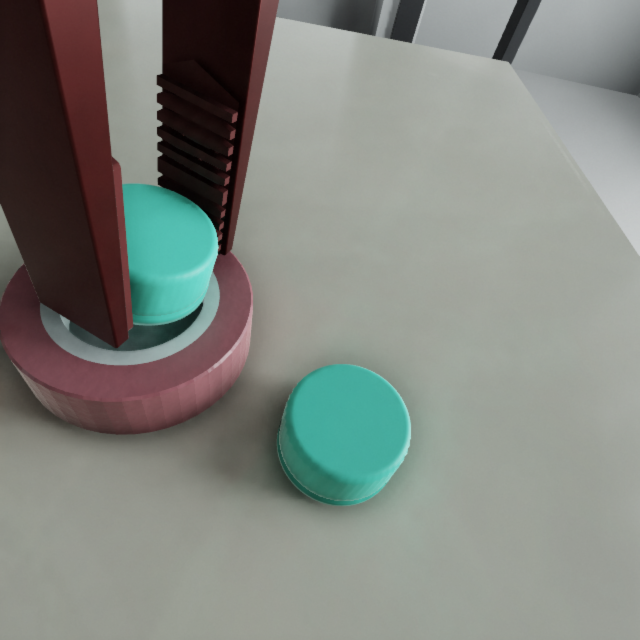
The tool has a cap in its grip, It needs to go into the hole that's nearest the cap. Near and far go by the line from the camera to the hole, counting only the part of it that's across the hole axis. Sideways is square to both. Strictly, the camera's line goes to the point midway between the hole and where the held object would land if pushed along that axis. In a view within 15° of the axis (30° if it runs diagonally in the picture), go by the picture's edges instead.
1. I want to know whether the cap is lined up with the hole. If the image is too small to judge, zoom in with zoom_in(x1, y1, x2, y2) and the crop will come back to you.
zoom_in(0, 130, 310, 440)
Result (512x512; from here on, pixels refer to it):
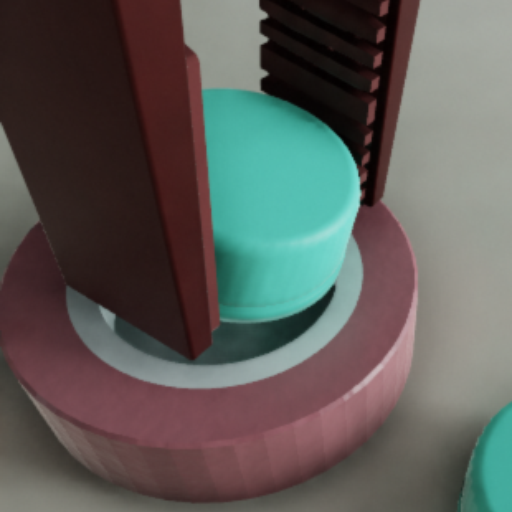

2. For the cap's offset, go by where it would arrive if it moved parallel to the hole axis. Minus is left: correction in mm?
-4 mm

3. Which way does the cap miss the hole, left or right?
right

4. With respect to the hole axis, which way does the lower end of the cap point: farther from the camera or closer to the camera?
farther

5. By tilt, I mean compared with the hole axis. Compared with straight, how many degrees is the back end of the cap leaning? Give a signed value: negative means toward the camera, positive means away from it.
-7°

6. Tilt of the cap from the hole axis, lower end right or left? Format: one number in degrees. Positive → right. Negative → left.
-12

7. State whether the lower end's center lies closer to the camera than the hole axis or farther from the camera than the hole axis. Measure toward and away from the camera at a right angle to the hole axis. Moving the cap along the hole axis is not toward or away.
farther

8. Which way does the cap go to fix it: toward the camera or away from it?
Toward the camera, 3 mm.
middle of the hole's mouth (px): (222, 272)
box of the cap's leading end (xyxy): [120, 160, 342, 322]
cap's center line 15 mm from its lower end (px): (249, 171)
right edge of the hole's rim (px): (335, 253)
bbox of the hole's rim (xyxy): [96, 194, 337, 364]
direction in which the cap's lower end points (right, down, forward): [-0.40, 0.55, 0.73]
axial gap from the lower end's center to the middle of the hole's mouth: 4 mm
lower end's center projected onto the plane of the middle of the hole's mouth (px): (242, 255)
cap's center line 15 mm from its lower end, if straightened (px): (224, 164)
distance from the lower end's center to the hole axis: 5 mm
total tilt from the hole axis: 14 degrees
